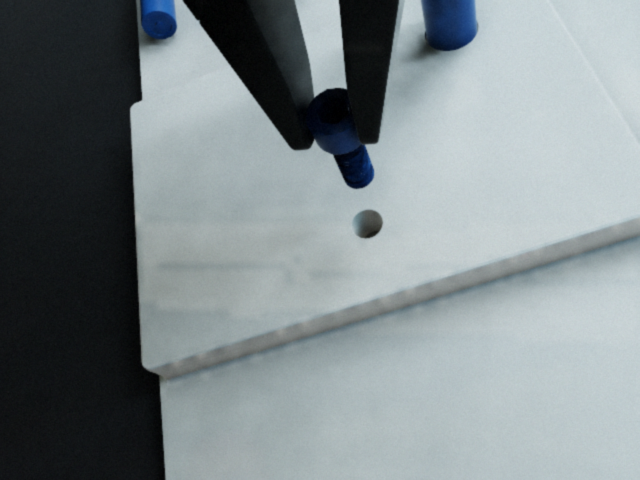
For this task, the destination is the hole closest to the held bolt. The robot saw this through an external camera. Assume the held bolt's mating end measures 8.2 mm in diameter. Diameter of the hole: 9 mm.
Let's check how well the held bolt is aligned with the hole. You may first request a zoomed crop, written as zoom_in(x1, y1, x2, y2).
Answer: zoom_in(230, 70, 440, 280)
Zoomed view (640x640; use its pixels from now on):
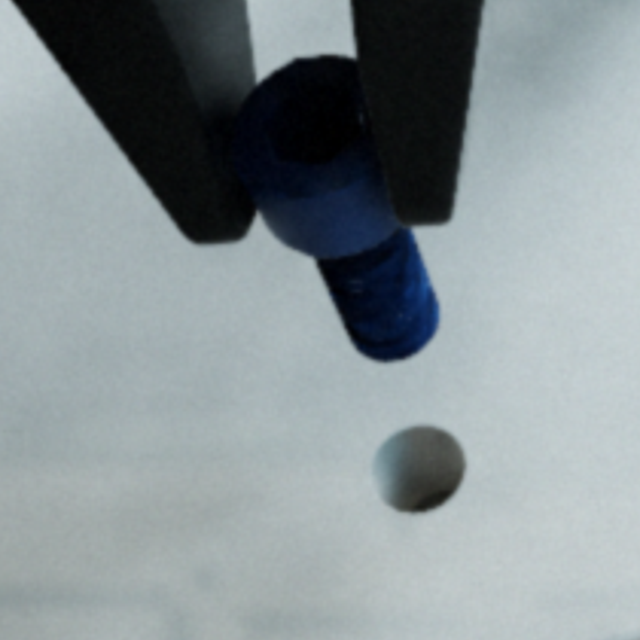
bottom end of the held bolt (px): [395, 323]
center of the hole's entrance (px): [416, 468]
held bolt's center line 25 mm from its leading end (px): [327, 154]
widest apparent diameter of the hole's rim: 95 px
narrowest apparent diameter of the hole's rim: 82 px
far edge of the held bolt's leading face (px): [378, 288]
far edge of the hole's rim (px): [399, 431]
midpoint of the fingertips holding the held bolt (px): [350, 203]
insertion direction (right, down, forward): [0.29, 0.42, 0.86]
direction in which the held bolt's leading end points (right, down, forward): [0.26, 0.40, 0.88]
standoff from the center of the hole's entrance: 17.1 mm
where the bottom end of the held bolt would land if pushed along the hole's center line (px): [436, 416]
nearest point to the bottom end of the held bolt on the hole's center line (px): [373, 380]
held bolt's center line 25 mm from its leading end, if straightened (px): [317, 149]

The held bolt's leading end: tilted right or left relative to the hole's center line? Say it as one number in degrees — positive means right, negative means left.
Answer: -1

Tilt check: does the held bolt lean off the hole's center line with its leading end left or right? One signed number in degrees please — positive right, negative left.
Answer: -1

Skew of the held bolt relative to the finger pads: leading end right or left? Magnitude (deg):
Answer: left, 1°

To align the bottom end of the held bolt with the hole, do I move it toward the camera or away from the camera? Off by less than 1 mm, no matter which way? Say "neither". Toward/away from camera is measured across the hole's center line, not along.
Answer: toward

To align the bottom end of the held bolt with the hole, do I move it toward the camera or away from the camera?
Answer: toward

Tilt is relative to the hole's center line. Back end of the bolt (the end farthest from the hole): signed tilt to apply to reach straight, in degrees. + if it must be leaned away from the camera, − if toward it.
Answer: 2°
